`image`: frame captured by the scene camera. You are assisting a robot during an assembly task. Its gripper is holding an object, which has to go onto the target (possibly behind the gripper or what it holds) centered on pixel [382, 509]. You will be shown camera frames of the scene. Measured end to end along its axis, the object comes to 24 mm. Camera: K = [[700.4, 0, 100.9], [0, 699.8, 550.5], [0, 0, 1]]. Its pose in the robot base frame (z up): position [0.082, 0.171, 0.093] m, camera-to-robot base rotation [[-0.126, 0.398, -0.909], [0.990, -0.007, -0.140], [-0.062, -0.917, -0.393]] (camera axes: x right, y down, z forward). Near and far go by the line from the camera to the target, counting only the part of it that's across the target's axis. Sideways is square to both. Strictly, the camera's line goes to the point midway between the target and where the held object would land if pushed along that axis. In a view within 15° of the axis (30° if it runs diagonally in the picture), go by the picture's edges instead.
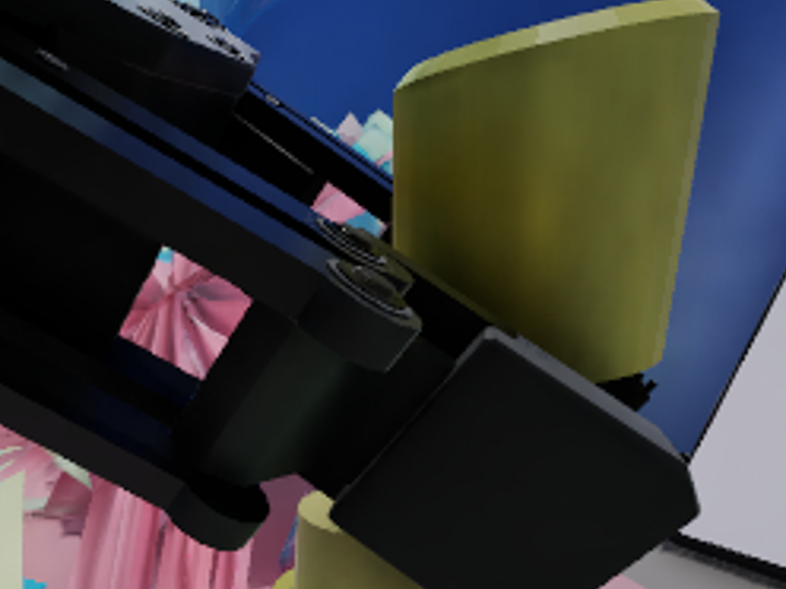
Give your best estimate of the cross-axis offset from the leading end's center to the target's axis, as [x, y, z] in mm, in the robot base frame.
[-0.4, -10.1, 0.0]
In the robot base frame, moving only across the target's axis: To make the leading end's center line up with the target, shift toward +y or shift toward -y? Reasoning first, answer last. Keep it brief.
Move to the right ≈ -9.7 mm, along [0.32, 0.95, 0.00]
Move further from the camera ≈ -2.8 mm, along [-0.95, 0.32, 0.00]
y: -9.7 × 0.95 + -2.8 × 0.32 = -10.1 mm
Answer: -y
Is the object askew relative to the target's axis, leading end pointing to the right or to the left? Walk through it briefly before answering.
Leading end at (516, 360)
20 mm back along its center line: (537, 101)
If it were straight, that would be at (559, 99)
The difference has a component of 23.8 px to the left
At about 15.08 px/mm, that's 23.8 / 15.08 = 1.6 mm
Its top leans asin(1.6 / 20) = 5° that way, so its leading end points to the right
Answer: right
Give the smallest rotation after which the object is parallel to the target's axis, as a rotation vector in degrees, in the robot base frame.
[-6, -2, 0]
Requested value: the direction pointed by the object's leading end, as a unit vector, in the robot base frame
[-0.04, 0.10, -0.99]
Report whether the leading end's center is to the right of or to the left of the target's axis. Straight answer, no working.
right
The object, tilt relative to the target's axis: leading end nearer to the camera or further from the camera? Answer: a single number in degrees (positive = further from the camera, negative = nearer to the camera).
4
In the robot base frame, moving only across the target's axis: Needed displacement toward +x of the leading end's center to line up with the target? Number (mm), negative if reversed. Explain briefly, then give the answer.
Move to the right ≈ -9.7 mm, along [0.32, 0.95, 0.00]
Move further from the camera ≈ -2.8 mm, along [-0.95, 0.32, 0.00]
x: -9.7 × 0.32 + -2.8 × -0.95 = -0.4 mm
Answer: -0.4
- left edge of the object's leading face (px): (391, 368)
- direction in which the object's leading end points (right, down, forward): [0.16, 0.89, 0.42]
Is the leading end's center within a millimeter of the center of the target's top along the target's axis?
no
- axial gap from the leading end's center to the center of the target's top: 14.2 mm
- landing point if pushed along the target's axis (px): (491, 509)
